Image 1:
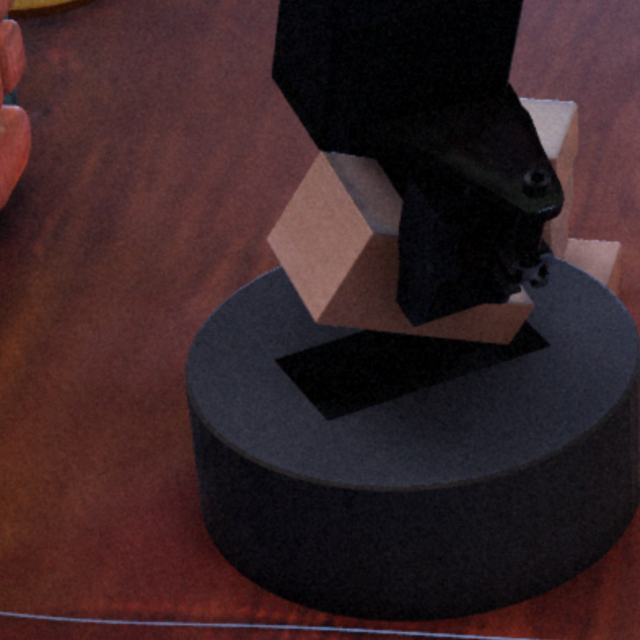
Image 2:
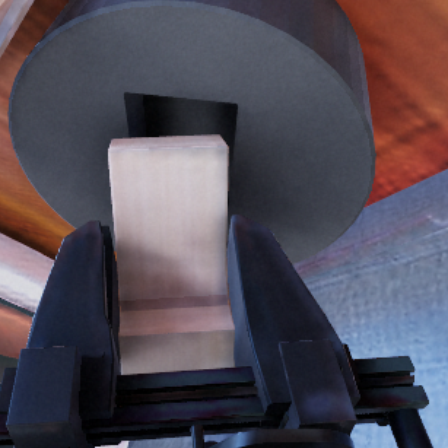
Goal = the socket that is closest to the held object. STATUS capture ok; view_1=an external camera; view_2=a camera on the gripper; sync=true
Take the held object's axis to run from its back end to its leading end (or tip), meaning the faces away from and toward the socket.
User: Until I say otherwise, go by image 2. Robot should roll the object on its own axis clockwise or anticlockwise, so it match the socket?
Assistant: clockwise
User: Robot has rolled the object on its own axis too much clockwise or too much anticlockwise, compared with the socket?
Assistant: anticlockwise
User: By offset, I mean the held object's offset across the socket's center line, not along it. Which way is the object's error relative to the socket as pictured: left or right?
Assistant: Right
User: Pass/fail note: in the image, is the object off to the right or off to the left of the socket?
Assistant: Off to the right
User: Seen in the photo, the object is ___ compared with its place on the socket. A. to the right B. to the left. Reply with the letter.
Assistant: A
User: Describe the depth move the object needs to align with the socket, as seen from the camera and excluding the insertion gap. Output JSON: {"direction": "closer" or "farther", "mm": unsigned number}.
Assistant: {"direction": "closer", "mm": 5.2}
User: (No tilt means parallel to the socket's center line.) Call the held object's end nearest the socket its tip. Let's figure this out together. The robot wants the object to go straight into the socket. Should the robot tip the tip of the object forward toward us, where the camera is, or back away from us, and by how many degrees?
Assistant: Forward toward us, 31 degrees.
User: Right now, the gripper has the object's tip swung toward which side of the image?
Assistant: Left
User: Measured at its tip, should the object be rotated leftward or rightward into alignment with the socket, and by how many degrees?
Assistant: Rightward, 9°
